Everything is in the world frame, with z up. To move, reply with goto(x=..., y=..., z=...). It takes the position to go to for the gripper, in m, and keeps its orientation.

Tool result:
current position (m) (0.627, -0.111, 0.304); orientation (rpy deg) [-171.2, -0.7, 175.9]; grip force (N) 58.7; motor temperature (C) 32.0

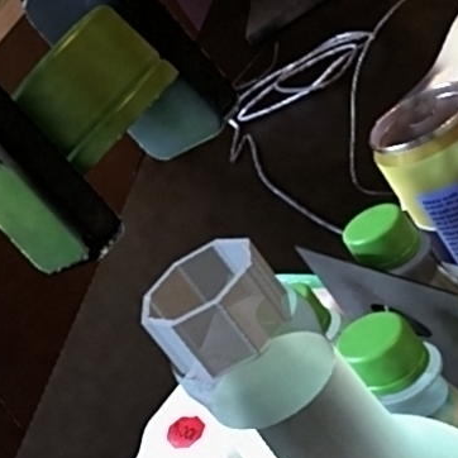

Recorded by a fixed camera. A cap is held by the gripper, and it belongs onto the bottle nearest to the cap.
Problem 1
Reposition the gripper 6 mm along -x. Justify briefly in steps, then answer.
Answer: Now at (0.627, -0.111, 0.304)
Move by (-0.006, 0.000, 0.000)
x: 0.627 - 0.006 = 0.621
y: -0.111 + 0.000 = -0.111
z: 0.304 + 0.000 = 0.304
Final answer: goto(x=0.621, y=-0.111, z=0.304)
